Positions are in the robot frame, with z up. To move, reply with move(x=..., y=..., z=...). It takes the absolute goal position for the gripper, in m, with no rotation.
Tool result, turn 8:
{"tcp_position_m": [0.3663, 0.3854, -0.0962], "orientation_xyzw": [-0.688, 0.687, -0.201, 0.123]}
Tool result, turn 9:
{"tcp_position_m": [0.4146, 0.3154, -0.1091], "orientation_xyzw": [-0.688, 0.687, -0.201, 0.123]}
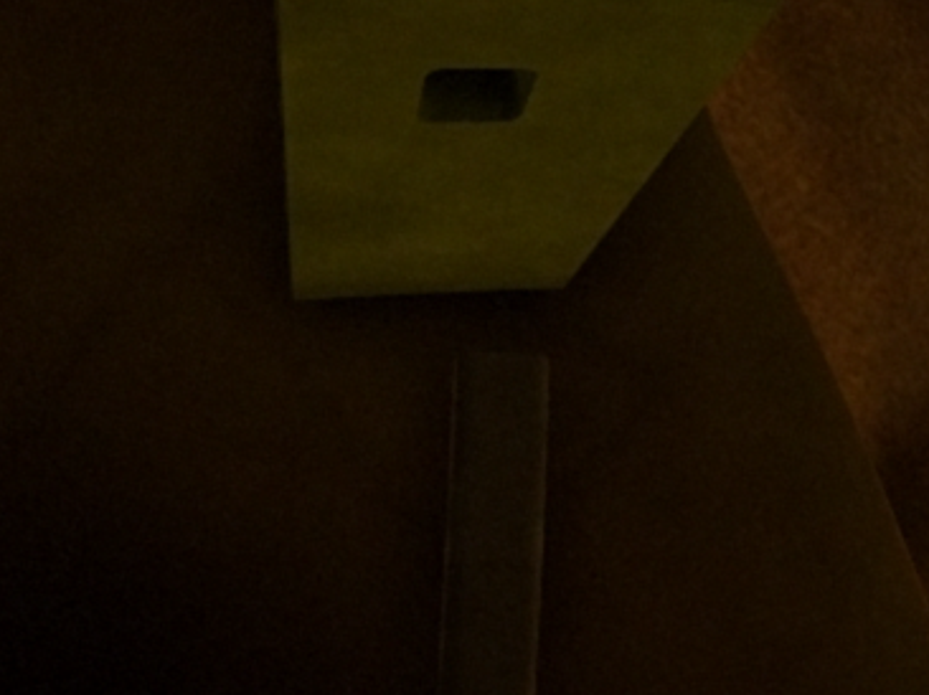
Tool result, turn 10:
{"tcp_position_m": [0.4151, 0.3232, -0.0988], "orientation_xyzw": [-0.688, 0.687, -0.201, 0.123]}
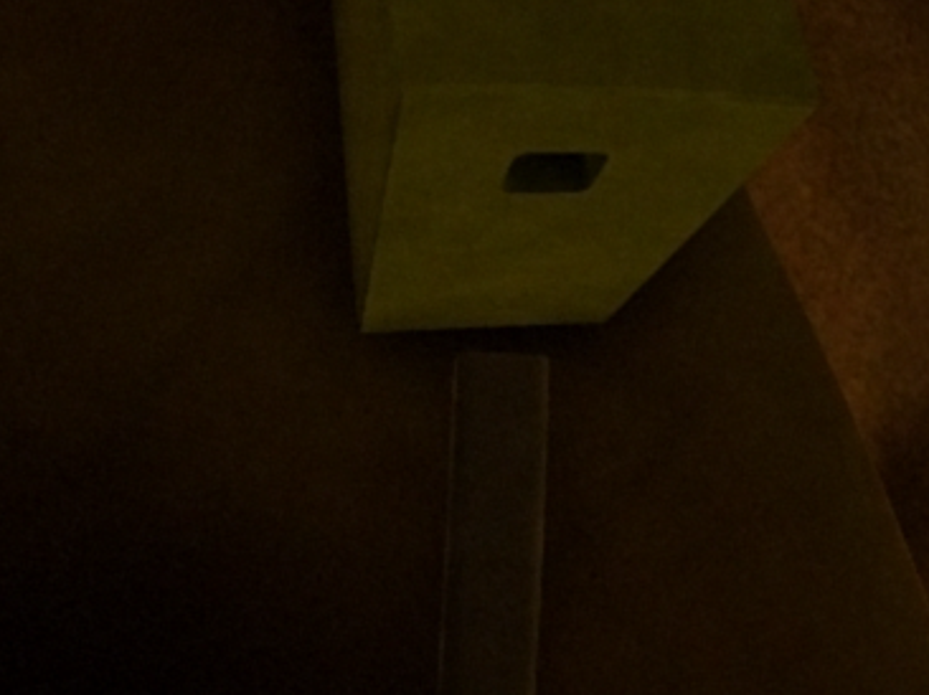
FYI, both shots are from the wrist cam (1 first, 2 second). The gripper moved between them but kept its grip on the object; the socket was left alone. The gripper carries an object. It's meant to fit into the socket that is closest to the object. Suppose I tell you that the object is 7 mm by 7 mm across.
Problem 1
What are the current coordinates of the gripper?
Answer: [0.4151, 0.3232, -0.0988]
